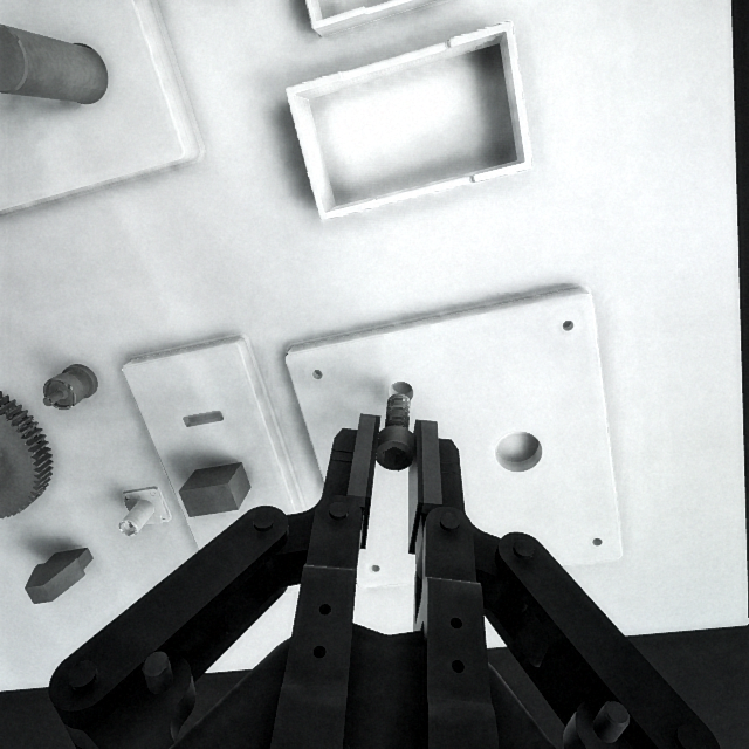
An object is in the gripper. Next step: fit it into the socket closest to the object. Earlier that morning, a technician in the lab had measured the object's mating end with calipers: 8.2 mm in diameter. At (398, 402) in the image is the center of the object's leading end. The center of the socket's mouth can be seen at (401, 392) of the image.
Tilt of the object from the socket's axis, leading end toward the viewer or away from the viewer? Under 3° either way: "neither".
Toward

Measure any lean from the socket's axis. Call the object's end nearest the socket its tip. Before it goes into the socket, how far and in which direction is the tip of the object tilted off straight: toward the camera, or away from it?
12° toward the camera
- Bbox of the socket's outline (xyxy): [389, 381, 413, 403]
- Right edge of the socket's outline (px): (413, 395)
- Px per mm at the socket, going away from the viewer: 2.5
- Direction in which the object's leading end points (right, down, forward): [0.08, -0.56, 0.82]
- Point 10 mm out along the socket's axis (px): (399, 404)
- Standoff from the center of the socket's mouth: 8.3 mm
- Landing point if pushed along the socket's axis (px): (400, 393)
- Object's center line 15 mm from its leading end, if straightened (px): (395, 421)
